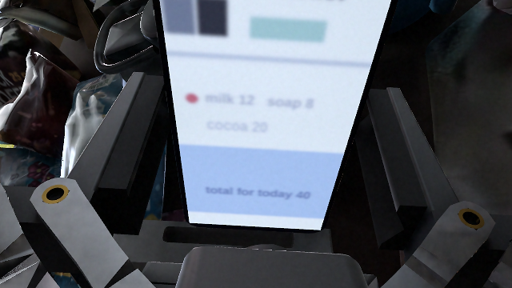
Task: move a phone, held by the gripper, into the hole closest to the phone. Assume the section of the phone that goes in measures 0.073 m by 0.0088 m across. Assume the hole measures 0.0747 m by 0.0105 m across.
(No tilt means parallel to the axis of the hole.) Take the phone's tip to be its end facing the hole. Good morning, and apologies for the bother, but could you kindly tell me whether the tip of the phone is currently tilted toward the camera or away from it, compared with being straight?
Away
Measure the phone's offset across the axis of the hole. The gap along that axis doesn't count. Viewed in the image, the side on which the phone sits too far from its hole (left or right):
Right
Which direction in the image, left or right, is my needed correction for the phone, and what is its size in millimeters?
Left, 13.8 mm
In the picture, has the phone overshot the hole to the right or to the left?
It has overshot to the right.
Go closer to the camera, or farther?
Farther.
